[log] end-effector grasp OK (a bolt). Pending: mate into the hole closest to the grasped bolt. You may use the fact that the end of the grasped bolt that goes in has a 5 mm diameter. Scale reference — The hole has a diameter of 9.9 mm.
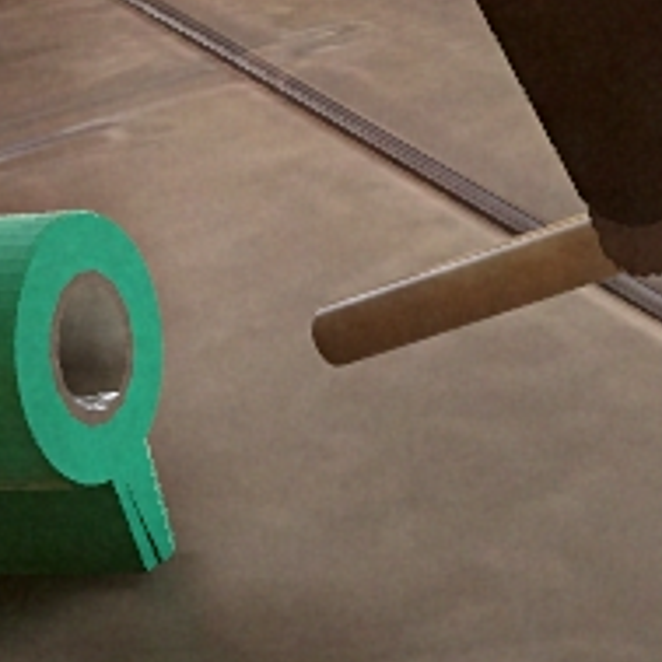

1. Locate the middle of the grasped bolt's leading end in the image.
x=328, y=336
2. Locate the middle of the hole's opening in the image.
x=93, y=347
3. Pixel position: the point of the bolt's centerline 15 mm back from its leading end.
x=497, y=279
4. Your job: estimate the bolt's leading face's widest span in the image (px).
66
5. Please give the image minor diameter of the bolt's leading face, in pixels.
35
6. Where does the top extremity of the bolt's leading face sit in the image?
x=320, y=304
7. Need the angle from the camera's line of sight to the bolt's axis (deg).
58
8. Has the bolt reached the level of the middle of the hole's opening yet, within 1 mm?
no
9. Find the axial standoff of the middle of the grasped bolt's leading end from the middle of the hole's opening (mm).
20
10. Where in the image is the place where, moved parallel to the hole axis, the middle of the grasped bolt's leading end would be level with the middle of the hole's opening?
x=91, y=349
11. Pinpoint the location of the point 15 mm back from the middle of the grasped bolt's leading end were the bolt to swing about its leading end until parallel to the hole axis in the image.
x=514, y=327
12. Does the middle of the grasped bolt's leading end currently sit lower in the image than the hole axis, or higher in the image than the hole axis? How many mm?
0 mm
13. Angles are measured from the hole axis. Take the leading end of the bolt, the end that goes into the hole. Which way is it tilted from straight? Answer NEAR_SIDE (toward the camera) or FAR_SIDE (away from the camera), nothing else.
FAR_SIDE
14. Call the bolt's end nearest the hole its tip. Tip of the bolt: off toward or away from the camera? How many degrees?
Away, 7°
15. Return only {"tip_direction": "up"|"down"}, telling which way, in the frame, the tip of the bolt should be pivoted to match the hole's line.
{"tip_direction": "up"}
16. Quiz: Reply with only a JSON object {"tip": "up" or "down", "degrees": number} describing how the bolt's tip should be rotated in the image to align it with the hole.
{"tip": "up", "degrees": 13}
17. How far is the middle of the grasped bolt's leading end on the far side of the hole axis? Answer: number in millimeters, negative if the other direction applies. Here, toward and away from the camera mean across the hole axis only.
0
